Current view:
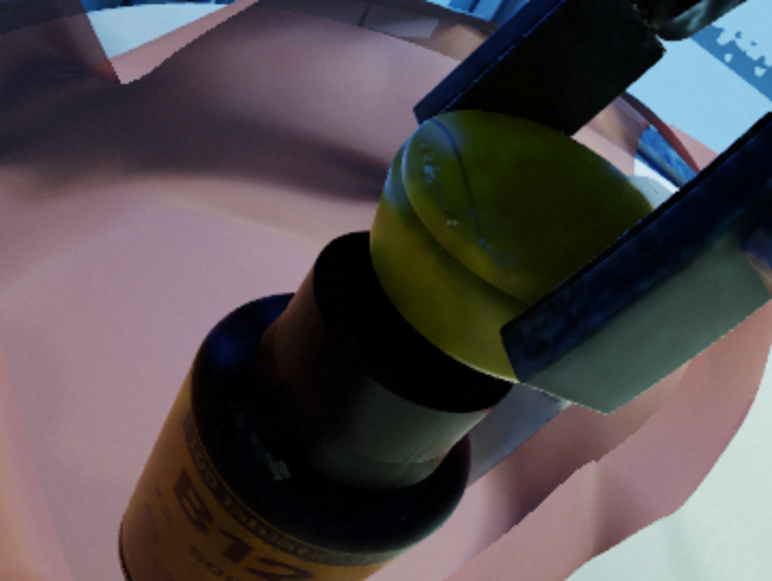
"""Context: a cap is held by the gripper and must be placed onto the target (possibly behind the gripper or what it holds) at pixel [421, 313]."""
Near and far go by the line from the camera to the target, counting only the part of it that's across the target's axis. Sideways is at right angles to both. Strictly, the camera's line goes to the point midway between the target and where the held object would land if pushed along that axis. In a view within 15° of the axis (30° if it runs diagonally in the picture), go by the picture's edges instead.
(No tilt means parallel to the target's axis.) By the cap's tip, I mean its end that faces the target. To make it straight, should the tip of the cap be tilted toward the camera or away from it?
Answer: The tip should be tilted 9° toward the camera.
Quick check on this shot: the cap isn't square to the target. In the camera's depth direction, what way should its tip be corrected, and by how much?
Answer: Toward the camera, 9°
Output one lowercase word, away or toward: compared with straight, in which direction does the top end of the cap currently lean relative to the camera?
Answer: toward
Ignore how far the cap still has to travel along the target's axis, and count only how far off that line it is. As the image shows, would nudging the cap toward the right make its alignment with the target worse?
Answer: Yes
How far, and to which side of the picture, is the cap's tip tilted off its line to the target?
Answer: 8° to the right
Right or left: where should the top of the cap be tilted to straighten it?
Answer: right
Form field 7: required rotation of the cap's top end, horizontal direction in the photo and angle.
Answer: Right, 8°
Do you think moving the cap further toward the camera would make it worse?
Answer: No
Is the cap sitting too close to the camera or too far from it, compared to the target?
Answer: Too far
